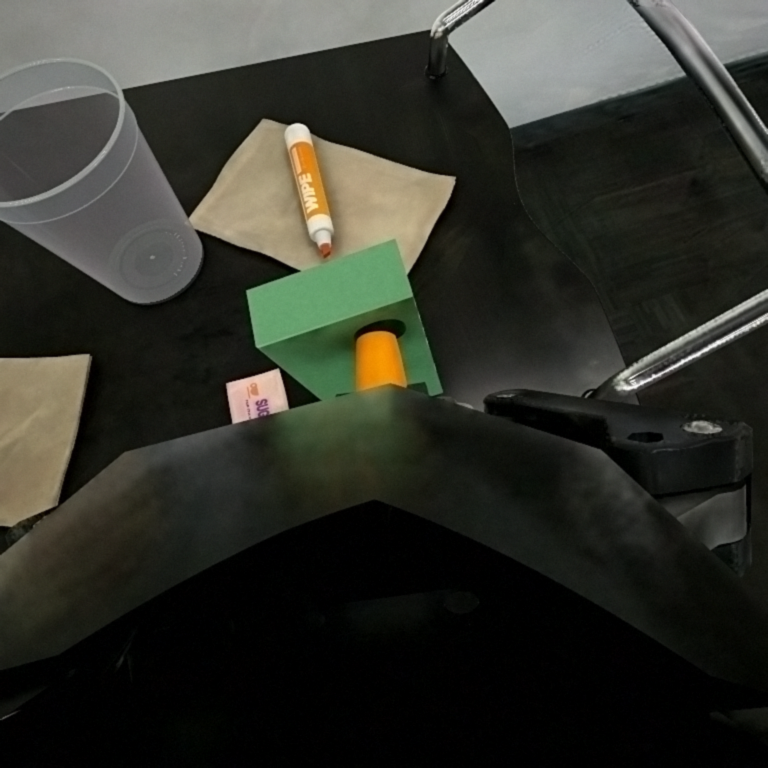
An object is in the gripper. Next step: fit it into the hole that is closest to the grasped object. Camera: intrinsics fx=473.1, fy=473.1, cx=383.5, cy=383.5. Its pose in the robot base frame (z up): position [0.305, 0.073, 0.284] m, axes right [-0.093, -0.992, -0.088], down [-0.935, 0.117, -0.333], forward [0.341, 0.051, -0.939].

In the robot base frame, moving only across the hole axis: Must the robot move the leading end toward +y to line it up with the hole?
No

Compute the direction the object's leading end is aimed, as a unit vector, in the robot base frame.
[1.00, 0.02, 0.04]

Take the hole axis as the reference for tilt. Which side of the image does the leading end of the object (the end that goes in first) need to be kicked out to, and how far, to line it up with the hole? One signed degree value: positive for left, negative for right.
8°

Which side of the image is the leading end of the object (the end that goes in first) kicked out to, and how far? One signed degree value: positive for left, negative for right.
-8°

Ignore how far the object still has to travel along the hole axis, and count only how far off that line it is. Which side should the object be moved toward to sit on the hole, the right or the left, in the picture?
right

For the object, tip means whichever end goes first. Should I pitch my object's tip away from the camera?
Yes.

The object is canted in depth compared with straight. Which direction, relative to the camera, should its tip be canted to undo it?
Away from the camera

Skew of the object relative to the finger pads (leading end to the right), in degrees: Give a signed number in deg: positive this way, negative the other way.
1

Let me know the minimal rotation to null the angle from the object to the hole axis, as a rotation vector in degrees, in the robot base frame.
[0, 2, 8]

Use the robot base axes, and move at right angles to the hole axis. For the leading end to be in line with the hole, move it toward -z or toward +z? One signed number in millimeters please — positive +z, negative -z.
-3.6

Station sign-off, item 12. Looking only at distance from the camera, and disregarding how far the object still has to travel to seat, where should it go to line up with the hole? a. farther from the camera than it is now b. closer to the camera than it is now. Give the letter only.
a

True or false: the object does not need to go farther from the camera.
False

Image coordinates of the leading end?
(376, 338)

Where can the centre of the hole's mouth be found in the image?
(380, 333)

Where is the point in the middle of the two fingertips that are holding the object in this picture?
(386, 415)

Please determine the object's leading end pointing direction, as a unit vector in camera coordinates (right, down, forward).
[-0.11, -0.95, 0.30]

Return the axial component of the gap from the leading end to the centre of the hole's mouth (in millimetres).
3.4

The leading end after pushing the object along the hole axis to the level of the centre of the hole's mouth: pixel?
(373, 330)

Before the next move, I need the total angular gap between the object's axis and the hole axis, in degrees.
8
